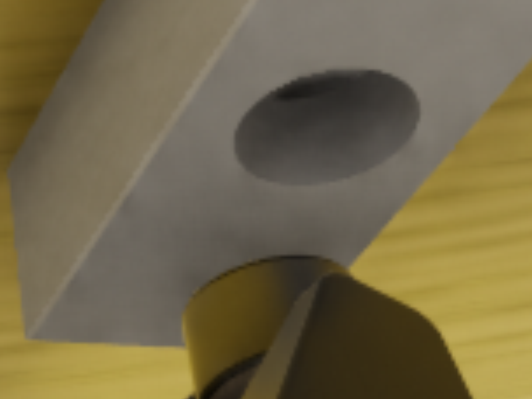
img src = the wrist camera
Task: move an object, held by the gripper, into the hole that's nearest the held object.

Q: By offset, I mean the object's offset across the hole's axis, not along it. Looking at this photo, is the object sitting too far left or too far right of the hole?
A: It's sitting too far left.
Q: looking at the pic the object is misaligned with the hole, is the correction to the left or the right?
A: to the right
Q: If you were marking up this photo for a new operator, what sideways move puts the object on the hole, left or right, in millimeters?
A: Right, 8 mm
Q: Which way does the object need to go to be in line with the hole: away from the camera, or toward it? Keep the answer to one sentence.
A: It needs to go toward the camera.
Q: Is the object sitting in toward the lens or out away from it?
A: out
